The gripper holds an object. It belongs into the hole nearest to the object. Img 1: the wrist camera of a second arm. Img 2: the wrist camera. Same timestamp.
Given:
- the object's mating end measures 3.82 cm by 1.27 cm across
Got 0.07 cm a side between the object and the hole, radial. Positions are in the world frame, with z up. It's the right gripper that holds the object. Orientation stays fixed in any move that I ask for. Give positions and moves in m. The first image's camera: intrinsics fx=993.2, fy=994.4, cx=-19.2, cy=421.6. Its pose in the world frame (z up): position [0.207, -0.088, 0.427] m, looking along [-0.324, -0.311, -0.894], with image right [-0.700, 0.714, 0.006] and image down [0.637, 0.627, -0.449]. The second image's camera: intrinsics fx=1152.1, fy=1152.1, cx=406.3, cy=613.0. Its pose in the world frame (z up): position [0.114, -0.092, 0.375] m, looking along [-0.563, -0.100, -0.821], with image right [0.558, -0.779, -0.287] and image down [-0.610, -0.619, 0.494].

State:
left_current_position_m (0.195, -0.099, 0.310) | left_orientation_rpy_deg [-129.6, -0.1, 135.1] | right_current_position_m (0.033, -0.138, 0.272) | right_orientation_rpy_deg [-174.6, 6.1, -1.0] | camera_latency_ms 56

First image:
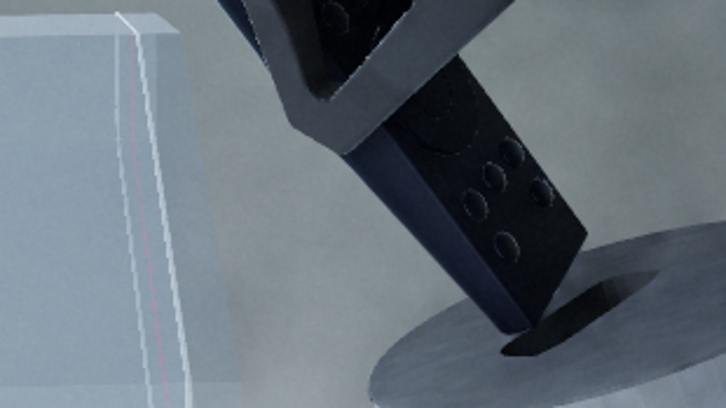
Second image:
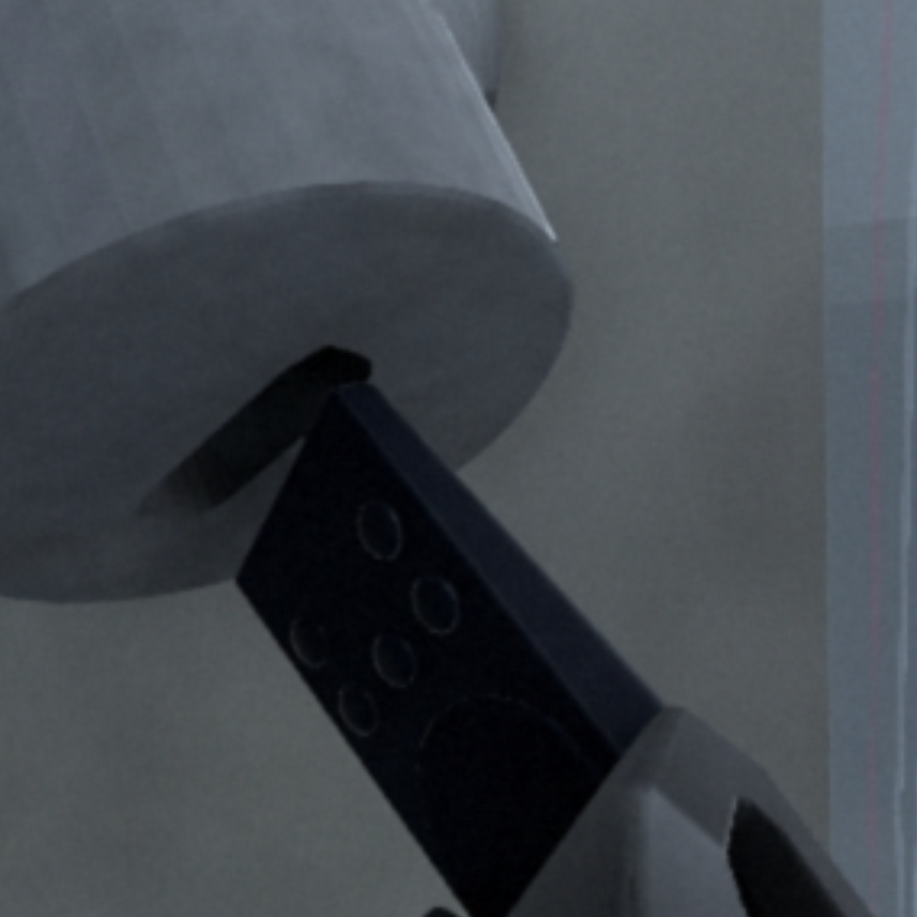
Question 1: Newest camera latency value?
56 ms
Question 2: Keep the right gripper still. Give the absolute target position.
(0.033, -0.138, 0.272)
